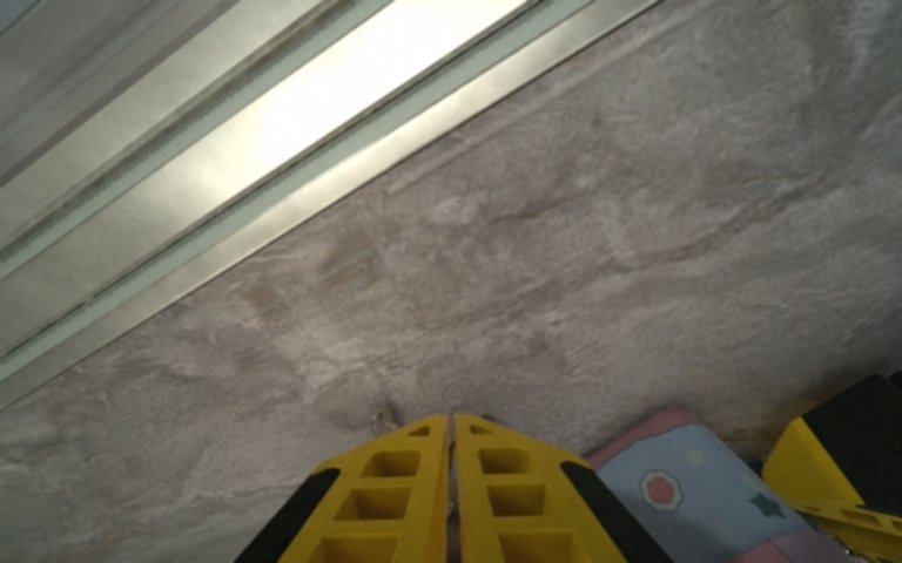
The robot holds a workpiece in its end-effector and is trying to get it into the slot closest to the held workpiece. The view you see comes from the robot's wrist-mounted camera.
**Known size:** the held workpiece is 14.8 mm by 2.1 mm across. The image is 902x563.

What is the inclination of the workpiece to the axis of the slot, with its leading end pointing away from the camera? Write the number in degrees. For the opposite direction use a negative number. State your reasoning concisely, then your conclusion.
If it were straight, the workpiece would be seen about 32° from end-on
It's seen about 33° from end-on
Its back end leans 33 - 32 = 1° away from the camera, so its leading end points toward the camera
Answer: -1
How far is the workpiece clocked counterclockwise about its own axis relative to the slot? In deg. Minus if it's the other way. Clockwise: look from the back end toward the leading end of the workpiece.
-12
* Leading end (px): (447, 512)
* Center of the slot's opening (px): (445, 516)
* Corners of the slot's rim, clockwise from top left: (450, 491), (460, 496), (439, 545), (428, 538)
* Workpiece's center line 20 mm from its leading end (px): (452, 469)
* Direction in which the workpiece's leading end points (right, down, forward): [-0.07, 0.94, 0.33]
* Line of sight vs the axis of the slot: 31°
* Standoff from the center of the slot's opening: 2.9 mm
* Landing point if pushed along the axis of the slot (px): (447, 518)
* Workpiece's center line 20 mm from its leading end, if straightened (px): (452, 470)
